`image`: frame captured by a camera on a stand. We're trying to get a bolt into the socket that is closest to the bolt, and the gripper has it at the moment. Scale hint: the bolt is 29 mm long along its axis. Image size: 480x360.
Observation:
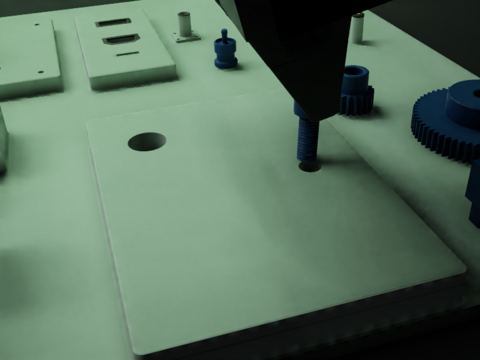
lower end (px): [306, 157]
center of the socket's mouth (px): [310, 165]
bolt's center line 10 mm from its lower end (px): [307, 135]
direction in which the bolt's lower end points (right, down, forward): [0.00, 0.84, 0.54]
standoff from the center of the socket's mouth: 1.1 mm
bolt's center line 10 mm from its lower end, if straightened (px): [307, 135]
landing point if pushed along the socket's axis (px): [306, 159]

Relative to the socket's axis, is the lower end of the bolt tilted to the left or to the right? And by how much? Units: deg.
1.8 degrees left

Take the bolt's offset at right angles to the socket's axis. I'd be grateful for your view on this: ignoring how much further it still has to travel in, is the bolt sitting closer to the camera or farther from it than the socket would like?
farther

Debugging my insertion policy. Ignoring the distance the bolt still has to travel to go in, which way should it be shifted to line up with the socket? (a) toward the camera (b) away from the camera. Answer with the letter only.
a
